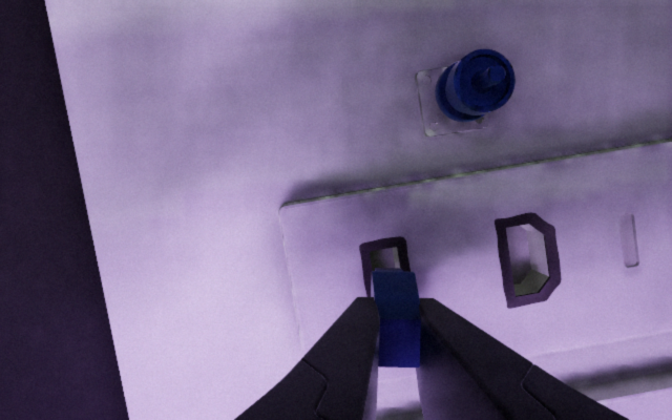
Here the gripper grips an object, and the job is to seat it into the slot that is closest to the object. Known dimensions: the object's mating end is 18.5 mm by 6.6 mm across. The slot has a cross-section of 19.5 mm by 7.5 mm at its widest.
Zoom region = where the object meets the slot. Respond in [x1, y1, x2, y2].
[320, 150, 500, 330]
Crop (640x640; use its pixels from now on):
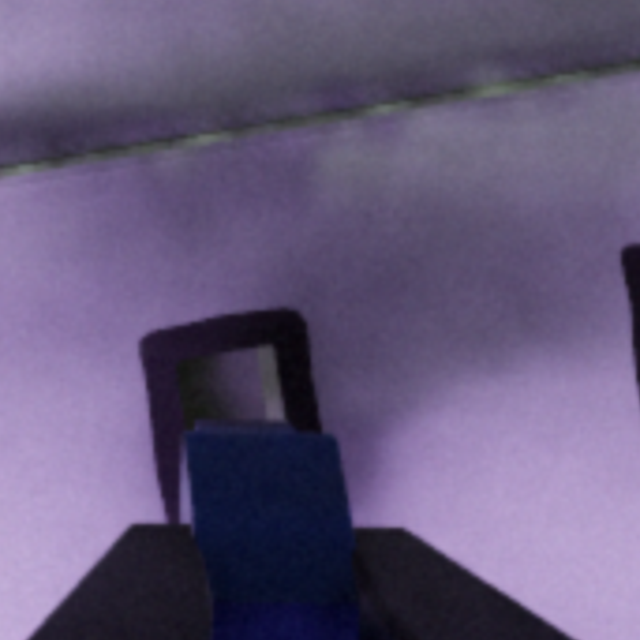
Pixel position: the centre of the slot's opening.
(245, 483)
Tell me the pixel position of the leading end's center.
(239, 551)
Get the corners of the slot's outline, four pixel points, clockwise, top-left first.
(173, 360), (275, 343), (316, 604), (215, 622)
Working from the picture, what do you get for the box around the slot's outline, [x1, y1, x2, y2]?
[173, 343, 316, 622]
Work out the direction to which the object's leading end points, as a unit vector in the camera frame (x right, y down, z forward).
[0.01, -0.10, 0.99]
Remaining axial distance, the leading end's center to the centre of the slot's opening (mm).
Hard to tell from nearly end-on: roughly 0 to 10 mm. A side view would help.
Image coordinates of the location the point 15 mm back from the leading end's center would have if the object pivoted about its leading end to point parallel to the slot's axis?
(275, 614)
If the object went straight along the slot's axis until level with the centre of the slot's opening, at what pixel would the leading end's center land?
(229, 532)
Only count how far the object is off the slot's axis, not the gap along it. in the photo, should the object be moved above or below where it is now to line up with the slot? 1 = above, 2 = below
1
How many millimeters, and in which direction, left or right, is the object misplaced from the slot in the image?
1.2 mm, left
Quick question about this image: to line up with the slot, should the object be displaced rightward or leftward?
It should be displaced rightward.
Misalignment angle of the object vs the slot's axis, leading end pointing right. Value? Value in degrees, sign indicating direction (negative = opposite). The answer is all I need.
3.2
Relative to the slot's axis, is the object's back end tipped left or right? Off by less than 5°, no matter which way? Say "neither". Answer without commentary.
neither
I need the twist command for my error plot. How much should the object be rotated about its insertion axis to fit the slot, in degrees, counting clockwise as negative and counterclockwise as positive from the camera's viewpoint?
10.3°
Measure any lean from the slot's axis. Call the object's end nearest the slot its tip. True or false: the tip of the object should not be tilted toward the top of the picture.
True
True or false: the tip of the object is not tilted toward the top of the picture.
False
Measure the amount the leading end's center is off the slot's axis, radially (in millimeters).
3.8 mm
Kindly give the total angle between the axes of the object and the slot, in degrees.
3.8°
